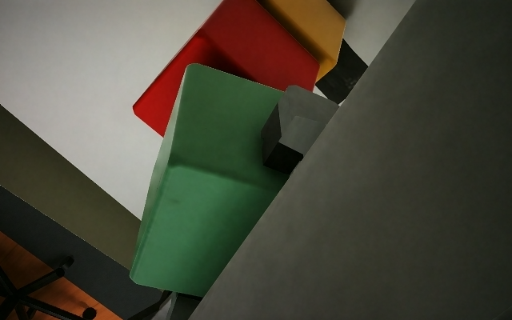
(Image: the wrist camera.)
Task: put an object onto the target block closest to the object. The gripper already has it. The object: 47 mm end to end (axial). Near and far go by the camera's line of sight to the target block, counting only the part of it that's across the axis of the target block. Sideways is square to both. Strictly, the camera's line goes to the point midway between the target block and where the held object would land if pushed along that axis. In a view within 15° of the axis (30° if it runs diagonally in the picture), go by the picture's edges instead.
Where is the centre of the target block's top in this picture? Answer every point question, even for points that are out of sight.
[212, 119]

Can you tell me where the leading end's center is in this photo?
[237, 140]

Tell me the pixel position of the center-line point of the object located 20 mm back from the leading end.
[236, 179]

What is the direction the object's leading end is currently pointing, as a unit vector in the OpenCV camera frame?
[-0.03, -0.63, 0.78]

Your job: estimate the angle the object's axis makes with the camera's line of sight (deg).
36°

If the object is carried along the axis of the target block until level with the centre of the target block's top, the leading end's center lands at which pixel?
[244, 125]

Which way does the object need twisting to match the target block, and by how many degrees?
Clockwise, 20°

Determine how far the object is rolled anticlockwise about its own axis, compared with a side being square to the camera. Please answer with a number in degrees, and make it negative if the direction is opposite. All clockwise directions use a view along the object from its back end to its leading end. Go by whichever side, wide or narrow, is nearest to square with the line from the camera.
-19

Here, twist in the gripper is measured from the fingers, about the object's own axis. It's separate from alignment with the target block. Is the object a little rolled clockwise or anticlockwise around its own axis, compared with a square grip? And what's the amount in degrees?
anticlockwise, 6°

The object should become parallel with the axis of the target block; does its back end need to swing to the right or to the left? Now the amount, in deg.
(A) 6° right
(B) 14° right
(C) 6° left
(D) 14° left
D

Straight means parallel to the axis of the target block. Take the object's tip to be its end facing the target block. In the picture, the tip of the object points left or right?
left

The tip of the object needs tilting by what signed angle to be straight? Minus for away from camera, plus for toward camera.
+7°
